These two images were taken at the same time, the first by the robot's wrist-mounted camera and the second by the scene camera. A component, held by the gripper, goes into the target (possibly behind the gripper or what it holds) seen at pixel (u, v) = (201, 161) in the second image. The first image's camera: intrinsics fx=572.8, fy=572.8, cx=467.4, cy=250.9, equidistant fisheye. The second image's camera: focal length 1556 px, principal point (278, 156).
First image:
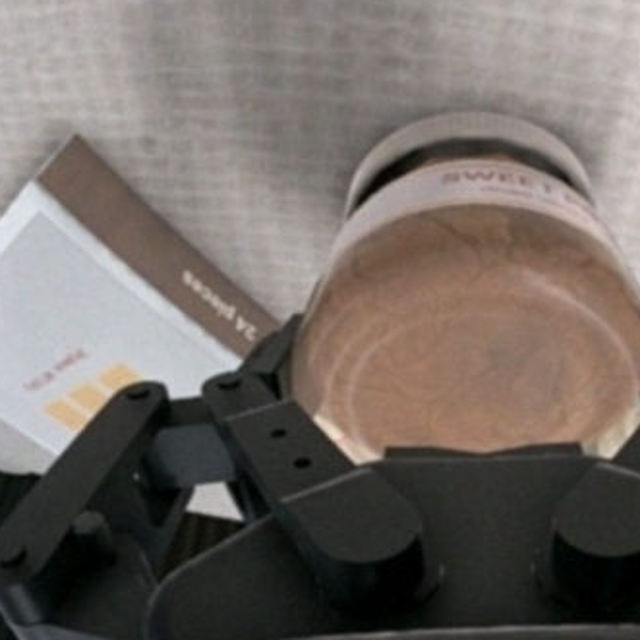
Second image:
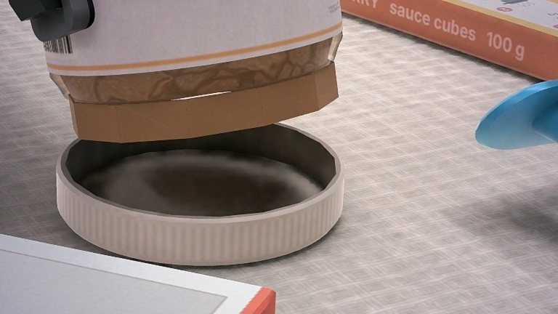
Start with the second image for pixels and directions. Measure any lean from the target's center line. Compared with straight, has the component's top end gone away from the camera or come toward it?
Away
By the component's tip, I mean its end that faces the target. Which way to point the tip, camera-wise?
Away from the camera.
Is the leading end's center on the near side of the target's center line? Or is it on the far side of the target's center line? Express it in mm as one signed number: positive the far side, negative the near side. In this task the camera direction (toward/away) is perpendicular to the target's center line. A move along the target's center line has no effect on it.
1.0
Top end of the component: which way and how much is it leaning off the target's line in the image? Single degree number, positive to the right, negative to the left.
-9°
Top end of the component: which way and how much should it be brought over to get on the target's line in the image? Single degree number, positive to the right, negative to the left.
9°
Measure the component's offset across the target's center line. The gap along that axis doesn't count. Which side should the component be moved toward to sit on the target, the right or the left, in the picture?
left
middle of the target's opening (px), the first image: (470, 242)
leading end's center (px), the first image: (475, 273)
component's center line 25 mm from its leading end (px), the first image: (476, 319)
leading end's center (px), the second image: (205, 113)
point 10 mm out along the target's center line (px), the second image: (202, 128)
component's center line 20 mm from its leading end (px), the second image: (195, 43)
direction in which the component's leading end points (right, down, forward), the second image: [0.13, 0.97, 0.19]
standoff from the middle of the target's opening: 14.4 mm
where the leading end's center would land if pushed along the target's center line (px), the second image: (204, 160)
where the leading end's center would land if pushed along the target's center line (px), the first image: (474, 241)
